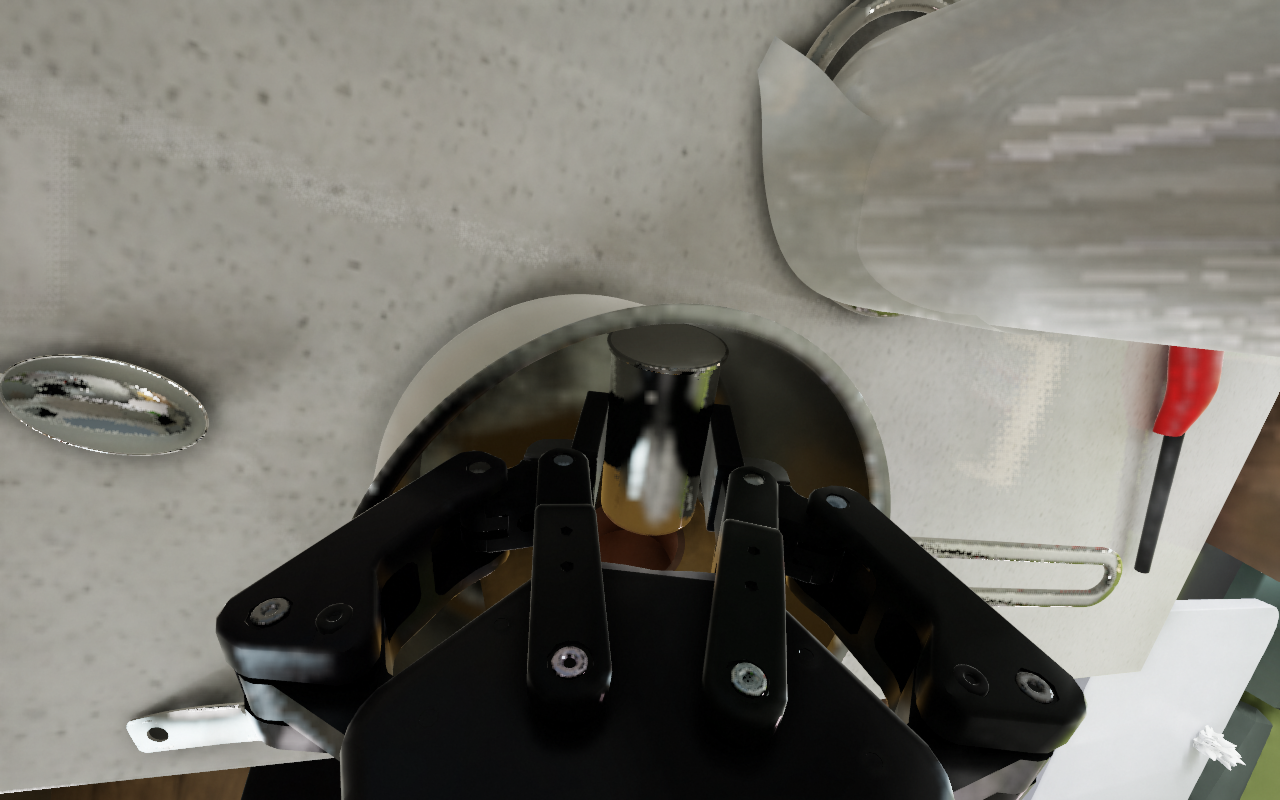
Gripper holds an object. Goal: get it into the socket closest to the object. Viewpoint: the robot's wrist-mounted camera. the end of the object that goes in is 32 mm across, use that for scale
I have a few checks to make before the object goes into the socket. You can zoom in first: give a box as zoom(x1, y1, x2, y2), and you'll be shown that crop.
zoom(410, 270, 800, 660)
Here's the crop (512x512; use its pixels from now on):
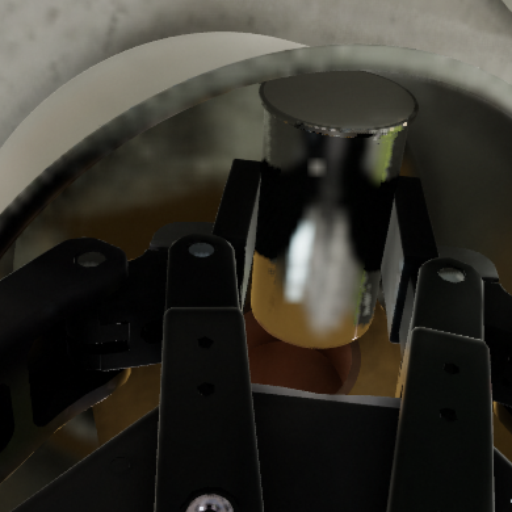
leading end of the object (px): [312, 307]
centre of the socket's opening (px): [288, 352]
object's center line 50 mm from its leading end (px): [333, 136]
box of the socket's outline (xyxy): [224, 301, 351, 410]
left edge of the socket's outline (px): [225, 344]
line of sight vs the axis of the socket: 34°
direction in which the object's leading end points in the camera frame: [-0.09, 0.87, 0.49]
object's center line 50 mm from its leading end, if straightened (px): [329, 162]
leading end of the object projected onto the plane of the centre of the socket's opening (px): [309, 327]
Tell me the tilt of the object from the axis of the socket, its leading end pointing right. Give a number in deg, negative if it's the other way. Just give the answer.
0
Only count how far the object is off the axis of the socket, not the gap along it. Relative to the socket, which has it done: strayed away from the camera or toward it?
away
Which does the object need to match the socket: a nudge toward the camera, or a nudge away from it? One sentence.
It needs a nudge toward the camera.
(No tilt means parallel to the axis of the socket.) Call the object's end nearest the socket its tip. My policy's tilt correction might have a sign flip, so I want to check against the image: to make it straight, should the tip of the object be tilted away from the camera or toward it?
The tip should be tilted away from the camera.
